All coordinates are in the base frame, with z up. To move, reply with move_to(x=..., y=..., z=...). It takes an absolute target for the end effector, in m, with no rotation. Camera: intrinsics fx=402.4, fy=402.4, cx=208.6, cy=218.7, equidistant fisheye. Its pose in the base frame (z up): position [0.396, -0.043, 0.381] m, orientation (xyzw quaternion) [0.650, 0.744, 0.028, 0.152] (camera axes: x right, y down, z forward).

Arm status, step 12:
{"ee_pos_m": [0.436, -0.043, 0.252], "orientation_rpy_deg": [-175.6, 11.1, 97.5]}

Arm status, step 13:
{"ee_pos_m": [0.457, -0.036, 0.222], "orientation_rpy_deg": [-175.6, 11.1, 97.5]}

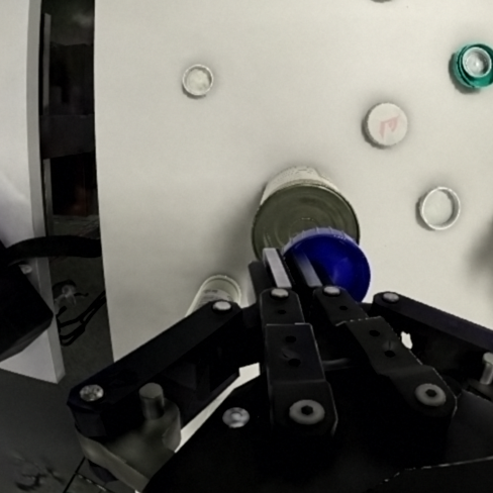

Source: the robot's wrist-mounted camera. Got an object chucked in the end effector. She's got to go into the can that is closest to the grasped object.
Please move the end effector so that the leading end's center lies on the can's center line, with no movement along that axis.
move_to(x=0.472, y=-0.036, z=0.222)

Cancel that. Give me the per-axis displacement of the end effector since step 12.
[0.021, 0.007, -0.030]

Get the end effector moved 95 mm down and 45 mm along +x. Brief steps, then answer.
Now at [0.457, -0.036, 0.222]
Move by [0.045, 0.000, -0.095]
x: 0.457 + 0.045 = 0.502
y: -0.036 + 0.000 = -0.036
z: 0.222 - 0.095 = 0.127
Final answer: move_to(x=0.502, y=-0.036, z=0.127)
